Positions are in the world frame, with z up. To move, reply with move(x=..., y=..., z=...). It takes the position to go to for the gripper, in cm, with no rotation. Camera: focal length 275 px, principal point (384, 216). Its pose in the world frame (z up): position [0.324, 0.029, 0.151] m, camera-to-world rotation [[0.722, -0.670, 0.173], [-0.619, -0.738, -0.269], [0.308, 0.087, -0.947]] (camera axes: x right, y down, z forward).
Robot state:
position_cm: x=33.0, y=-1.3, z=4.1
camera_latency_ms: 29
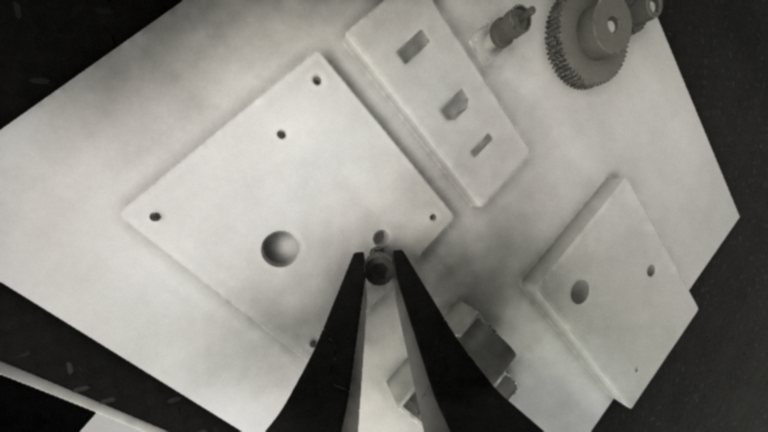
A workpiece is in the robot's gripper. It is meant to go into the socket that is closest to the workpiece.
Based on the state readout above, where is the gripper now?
x=33.0, y=-1.3, z=4.1
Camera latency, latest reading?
29 ms
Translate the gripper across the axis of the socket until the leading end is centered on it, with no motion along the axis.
move(x=33.7, y=-0.9, z=4.1)
